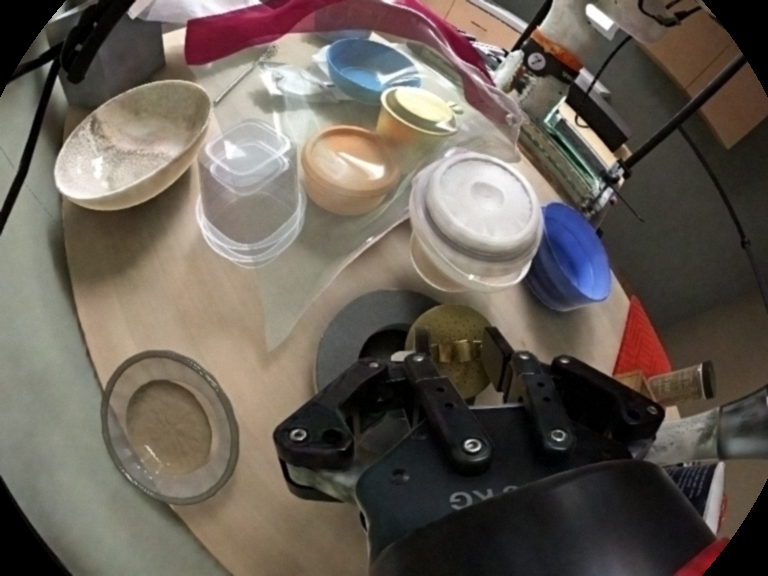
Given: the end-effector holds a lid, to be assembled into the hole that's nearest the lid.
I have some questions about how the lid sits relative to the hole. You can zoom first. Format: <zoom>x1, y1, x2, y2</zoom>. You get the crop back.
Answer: <zoom>320, 250, 550, 480</zoom>
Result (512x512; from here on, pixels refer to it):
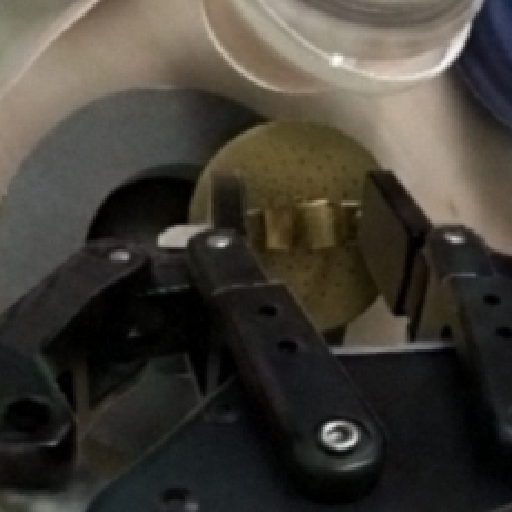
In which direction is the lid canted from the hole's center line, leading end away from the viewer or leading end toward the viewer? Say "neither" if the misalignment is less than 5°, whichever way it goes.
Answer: away
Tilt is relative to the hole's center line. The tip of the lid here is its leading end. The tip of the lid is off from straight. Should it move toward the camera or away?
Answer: toward
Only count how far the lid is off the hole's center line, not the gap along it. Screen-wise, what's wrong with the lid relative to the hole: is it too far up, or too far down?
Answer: It's too far up on the screen.
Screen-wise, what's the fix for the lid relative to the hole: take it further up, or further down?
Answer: Take it further down on the screen.
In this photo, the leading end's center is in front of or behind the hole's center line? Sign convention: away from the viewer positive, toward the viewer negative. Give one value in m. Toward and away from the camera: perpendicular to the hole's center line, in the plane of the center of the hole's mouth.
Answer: 0.0261
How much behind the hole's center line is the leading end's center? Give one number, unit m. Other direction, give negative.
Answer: 0.0261
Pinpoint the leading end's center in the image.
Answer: [296, 227]
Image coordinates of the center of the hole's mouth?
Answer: [190, 268]
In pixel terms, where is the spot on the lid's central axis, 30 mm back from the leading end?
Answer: [321, 216]
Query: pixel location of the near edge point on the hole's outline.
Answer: [87, 300]
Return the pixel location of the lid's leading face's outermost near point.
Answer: [192, 264]
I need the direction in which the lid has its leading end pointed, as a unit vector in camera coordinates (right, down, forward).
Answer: [0.04, 0.30, 0.95]
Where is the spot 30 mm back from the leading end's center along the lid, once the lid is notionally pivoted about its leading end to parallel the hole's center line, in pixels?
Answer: [361, 203]
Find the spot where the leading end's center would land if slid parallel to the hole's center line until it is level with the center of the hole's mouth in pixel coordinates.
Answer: [268, 238]
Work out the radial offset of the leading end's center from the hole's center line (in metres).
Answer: 0.0261 m
